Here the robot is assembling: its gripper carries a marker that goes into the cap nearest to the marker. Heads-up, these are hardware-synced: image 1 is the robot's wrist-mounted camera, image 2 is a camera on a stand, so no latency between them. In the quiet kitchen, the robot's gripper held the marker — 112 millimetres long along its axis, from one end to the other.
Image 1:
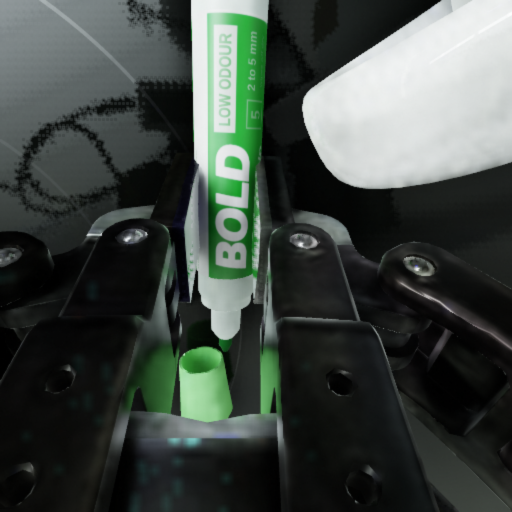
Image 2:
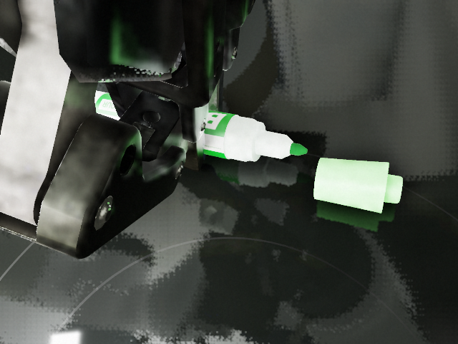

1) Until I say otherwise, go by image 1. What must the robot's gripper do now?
Tilt the marker's tail end 5° left, pivoting on its leading end. Shift the marker 8.3 mm left and 4.2 mm to the far side. Then guide it straight in.

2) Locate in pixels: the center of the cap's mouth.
(201, 359)

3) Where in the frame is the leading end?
(225, 350)

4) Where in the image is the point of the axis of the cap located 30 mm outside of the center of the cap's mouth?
(192, 281)

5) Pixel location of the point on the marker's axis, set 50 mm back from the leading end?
(227, 201)

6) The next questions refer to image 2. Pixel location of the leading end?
(307, 151)

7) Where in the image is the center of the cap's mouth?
(317, 178)

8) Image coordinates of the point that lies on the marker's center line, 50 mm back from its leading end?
(189, 128)

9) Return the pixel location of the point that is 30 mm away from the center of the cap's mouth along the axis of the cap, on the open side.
(240, 167)

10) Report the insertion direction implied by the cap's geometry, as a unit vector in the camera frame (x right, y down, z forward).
[0.93, 0.14, -0.33]

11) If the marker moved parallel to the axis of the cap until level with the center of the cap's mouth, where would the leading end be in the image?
(321, 153)

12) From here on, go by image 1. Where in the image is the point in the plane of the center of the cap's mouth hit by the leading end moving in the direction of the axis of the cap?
(226, 364)

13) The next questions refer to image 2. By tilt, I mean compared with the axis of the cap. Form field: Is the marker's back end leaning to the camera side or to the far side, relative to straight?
The back end leans 2° to the far side.

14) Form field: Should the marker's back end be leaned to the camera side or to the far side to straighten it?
The back end should be leaned 2° to the camera side.
